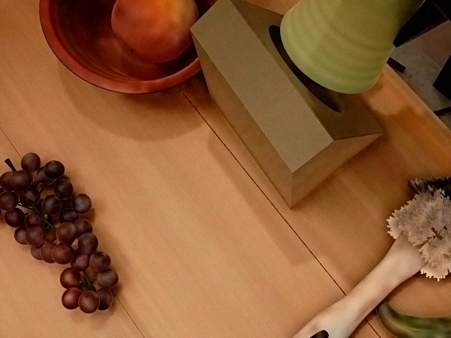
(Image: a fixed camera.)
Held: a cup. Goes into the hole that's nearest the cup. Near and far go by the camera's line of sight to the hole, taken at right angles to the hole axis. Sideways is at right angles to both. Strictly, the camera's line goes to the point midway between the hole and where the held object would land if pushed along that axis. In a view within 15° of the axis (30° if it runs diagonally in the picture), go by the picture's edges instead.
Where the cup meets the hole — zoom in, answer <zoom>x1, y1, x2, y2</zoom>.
<zoom>190, 0, 410, 220</zoom>
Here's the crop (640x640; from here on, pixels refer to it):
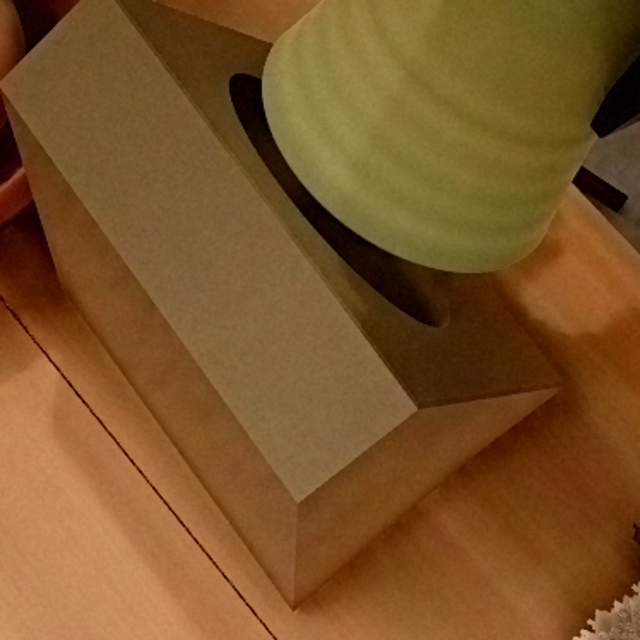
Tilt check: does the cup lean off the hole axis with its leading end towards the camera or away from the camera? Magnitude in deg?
27° away
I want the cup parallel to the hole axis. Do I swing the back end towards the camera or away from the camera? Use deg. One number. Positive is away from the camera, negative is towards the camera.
27
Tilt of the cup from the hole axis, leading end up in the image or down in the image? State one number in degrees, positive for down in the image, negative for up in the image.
9
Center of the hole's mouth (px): [342, 198]
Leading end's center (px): [408, 140]
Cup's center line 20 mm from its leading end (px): [452, 84]
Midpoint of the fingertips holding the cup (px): [527, 18]
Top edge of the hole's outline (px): [235, 73]
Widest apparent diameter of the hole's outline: 328 px
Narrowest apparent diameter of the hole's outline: 75 px
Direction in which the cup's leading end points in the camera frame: [-0.38, 0.50, 0.78]
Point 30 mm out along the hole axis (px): [436, 117]
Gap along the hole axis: 21.4 mm
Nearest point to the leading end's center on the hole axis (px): [409, 140]
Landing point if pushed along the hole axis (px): [341, 198]
